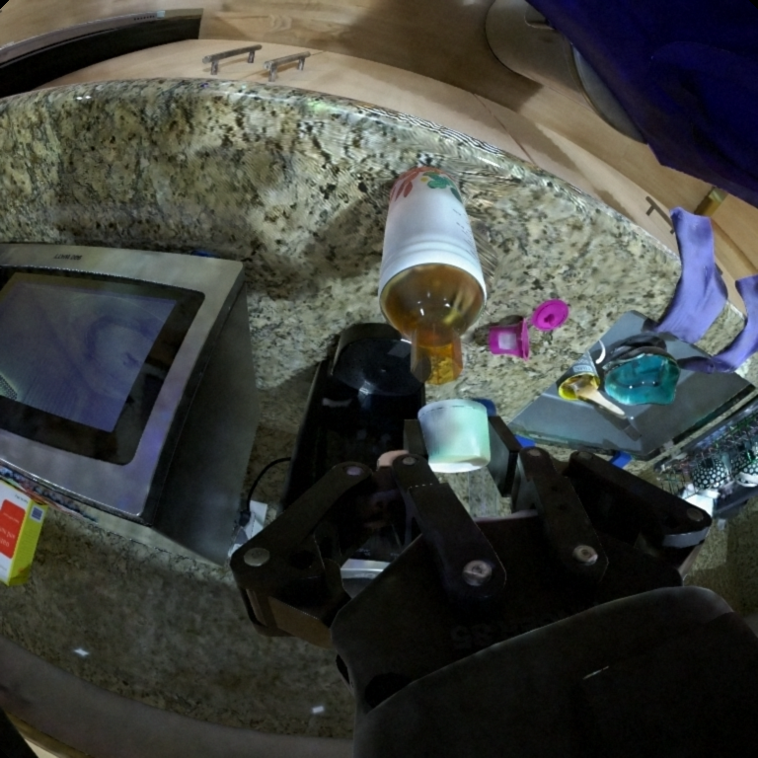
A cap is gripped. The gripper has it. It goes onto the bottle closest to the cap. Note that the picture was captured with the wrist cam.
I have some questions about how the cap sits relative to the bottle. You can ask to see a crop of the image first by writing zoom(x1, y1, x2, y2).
zoom(360, 290, 550, 480)
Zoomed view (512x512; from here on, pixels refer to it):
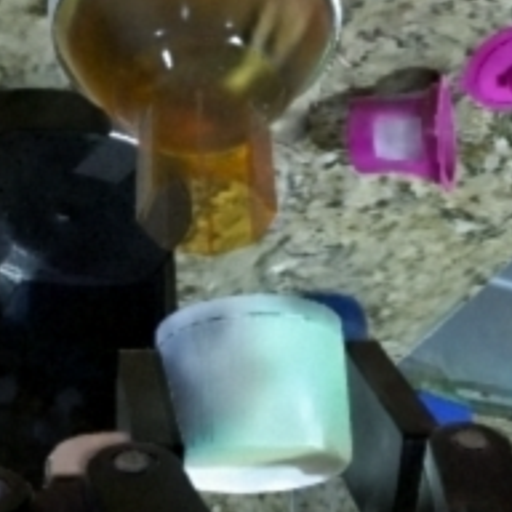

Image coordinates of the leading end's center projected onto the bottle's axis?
(210, 342)

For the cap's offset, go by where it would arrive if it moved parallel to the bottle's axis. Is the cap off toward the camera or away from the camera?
toward the camera

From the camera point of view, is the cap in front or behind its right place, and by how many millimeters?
In front, 3.2 mm

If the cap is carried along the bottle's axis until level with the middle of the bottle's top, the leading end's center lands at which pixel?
(241, 204)

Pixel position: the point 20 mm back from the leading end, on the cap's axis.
(252, 444)

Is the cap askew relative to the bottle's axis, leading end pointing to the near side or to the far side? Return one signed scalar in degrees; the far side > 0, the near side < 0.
-8

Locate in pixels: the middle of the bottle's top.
(206, 216)

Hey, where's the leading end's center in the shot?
(248, 331)

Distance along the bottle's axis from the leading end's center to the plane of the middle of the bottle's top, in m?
0.0275 m
